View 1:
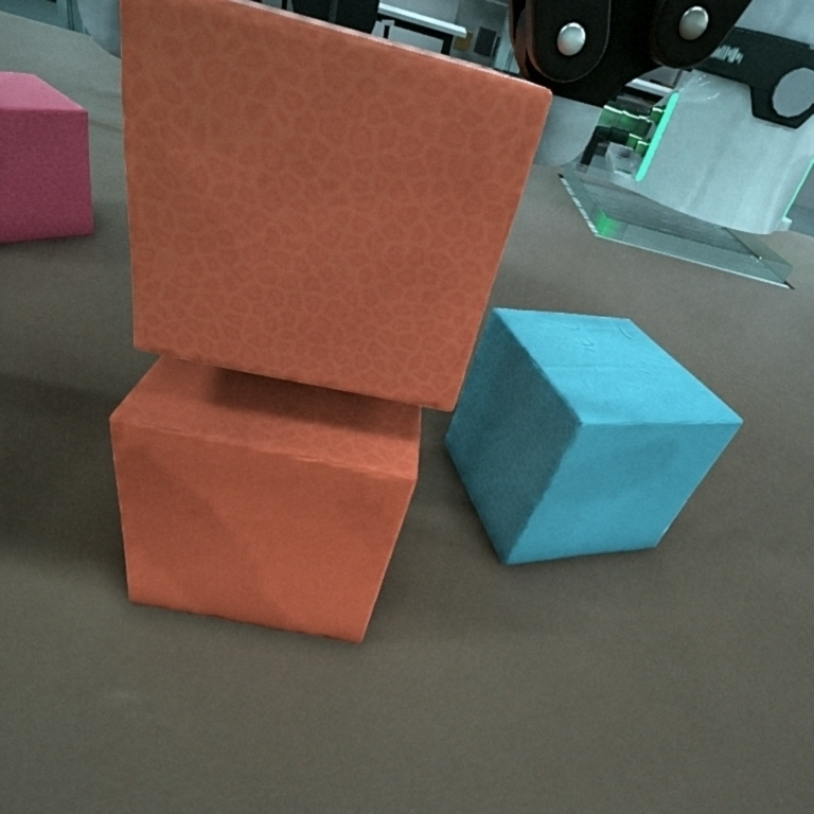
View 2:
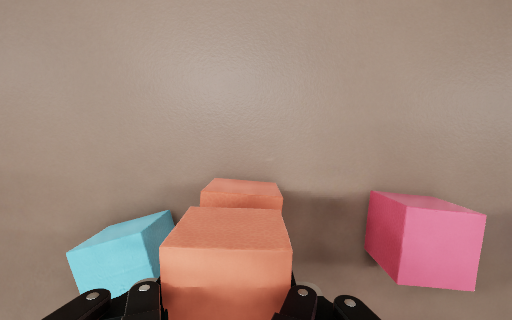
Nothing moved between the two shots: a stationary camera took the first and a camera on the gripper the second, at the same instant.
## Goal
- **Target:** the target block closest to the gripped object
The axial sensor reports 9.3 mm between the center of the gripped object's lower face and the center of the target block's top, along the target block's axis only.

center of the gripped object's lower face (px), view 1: (314, 320)
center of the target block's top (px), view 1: (302, 363)
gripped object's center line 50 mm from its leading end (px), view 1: (352, 82)
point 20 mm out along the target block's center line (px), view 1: (314, 287)
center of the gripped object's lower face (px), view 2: (235, 247)
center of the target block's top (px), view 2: (237, 236)
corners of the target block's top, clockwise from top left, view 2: (200, 189), (283, 197), (274, 281), (193, 273)
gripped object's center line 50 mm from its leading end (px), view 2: (226, 297)
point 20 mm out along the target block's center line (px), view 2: (235, 247)
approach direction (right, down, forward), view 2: [0.01, -0.09, 1.00]
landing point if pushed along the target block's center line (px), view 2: (236, 242)
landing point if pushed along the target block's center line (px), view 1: (309, 353)
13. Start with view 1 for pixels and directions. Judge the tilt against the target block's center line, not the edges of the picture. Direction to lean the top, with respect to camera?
Toward the camera.
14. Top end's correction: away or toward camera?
toward
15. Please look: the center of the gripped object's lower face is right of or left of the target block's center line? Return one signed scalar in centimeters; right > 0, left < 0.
0.12
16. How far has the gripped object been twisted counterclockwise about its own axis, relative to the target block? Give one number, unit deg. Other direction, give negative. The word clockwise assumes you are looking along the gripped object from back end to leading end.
4.5
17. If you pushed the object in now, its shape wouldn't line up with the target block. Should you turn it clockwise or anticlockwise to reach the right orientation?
Turn it clockwise.
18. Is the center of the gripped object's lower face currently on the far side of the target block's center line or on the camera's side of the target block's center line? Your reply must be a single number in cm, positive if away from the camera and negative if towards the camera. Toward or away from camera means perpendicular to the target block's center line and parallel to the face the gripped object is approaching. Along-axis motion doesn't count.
0.48
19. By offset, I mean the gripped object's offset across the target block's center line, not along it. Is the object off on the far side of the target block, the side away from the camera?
Yes
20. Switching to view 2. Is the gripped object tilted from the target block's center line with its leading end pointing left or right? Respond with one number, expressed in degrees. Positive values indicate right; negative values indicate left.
-0.8
